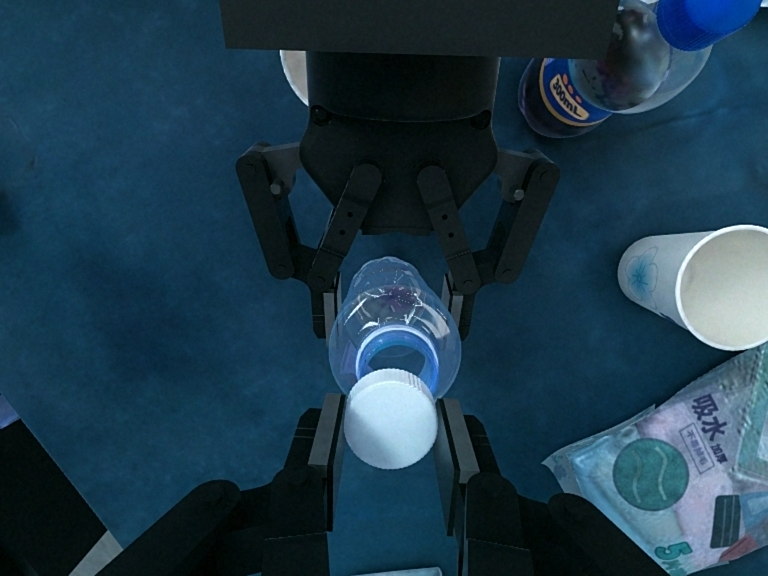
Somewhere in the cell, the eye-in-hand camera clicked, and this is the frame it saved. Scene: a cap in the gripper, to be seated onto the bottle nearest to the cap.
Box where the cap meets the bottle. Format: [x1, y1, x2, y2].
[270, 310, 490, 530]
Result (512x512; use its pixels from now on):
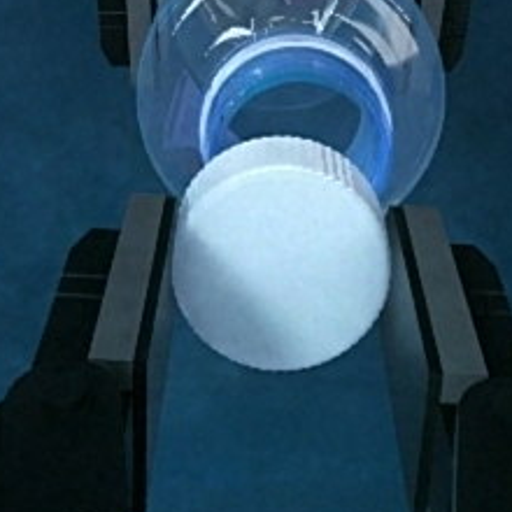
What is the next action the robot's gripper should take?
Shift the cap 4 mm to the right and 11 mm toward the viewer. Then push it straight on.
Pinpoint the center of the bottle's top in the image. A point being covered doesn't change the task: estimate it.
x=299, y=158
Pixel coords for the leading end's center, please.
x=279, y=235
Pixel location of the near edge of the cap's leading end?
x=269, y=135
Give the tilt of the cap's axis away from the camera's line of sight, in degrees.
25 deg
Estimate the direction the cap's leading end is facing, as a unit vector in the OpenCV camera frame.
[-0.01, -0.17, 0.99]
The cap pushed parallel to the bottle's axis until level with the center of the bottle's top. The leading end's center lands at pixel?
x=279, y=228
